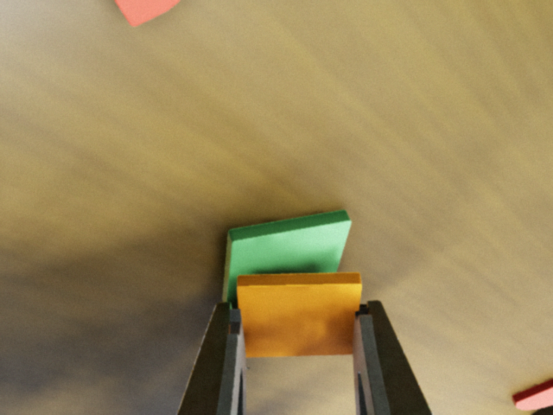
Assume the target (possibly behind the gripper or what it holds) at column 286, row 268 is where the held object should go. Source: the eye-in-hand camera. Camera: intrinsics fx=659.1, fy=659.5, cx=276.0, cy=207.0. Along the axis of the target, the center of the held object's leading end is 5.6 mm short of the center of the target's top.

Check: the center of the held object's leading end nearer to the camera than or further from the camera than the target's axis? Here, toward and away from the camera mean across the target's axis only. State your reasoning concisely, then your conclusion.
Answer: Leading end at [297, 310], target at [286, 268]
Gap along the axis ≈ 5.6 mm
Pushed straight on, it lands at [289, 289]
Its miss has a component of 20.1 px further from the camera
Scale that way ≈ 2.44 px/mm
Offset = 20.1 / 2.44 = 8.2 mm
Answer: Further
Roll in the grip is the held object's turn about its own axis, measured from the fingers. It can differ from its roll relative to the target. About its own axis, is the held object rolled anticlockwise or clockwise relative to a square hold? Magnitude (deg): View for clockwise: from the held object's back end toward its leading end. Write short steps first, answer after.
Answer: Across its leading end, its midline runs from [239, 312] to [355, 309]
Square in the fingers, that would run from [239, 313] to [356, 308]
So it's rolled about 2° clockwise
Answer: 2° clockwise
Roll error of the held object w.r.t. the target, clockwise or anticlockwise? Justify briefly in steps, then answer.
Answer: Across its leading end, its midline runs from [239, 312] to [355, 309]
Matched to the target, that would run from [239, 308] to [355, 313]
So it's rolled about 6° anticlockwise
Answer: Anticlockwise
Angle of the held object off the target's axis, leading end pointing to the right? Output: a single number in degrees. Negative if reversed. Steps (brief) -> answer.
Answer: Leading end at [297, 310]
10 mm back along its center line: [300, 350]
If it were straight, that would be at [313, 351]
The difference has a component of 12.1 px to the left
At about 4.95 px/mm, that's 12.1 / 4.95 = 2.4 mm
Its back end leans asin(2.4 / 10) = 14° that way, so its leading end points to the right
Answer: 14
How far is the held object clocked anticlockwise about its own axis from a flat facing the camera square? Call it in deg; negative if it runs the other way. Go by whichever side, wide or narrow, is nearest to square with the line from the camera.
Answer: -3
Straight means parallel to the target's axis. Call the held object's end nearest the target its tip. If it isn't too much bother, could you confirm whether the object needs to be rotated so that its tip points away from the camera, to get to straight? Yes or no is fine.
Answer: No
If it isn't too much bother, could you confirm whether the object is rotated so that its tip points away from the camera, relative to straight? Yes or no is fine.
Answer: Yes
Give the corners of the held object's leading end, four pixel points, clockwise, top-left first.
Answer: [236, 274], [360, 271], [351, 342], [242, 345]
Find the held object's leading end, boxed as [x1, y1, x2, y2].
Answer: [236, 271, 360, 345]
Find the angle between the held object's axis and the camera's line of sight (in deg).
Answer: 53
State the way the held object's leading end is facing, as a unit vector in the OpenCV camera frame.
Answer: [-0.02, -0.70, 0.72]
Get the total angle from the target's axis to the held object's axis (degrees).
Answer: 17
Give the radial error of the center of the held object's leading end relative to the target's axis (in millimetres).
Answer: 8.3
